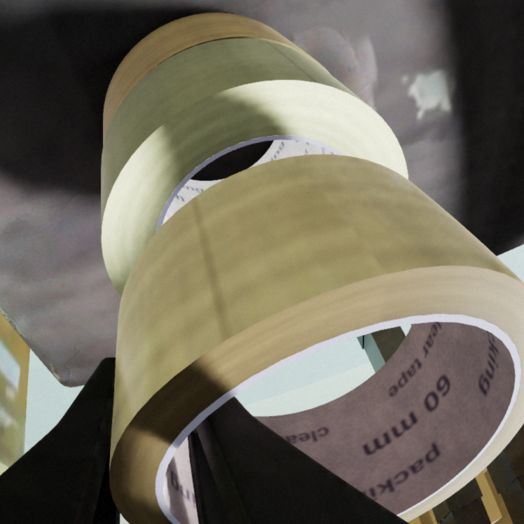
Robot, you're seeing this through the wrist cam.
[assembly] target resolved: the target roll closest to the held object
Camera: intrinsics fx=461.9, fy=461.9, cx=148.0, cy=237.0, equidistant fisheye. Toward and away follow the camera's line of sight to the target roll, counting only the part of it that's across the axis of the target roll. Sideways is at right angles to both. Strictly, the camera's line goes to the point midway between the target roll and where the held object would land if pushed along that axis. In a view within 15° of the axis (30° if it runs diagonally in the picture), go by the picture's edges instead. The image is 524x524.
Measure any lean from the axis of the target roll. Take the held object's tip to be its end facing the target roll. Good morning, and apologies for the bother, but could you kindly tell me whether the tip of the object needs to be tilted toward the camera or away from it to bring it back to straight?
Toward
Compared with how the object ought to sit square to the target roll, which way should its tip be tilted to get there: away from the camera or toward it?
Toward it
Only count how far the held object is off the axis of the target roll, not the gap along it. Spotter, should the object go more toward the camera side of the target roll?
No
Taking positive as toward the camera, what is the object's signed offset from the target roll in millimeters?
+5.4 mm
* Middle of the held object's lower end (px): [297, 325]
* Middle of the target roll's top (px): [266, 237]
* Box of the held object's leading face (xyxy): [118, 154, 450, 434]
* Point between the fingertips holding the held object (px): [151, 375]
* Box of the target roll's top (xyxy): [102, 80, 409, 342]
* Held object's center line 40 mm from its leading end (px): [344, 445]
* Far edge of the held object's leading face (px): [334, 418]
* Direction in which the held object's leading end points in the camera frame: [-0.01, -0.48, 0.88]
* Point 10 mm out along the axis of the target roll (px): [275, 257]
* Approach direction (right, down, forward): [-0.09, -0.62, 0.78]
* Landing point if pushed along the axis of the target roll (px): [257, 229]
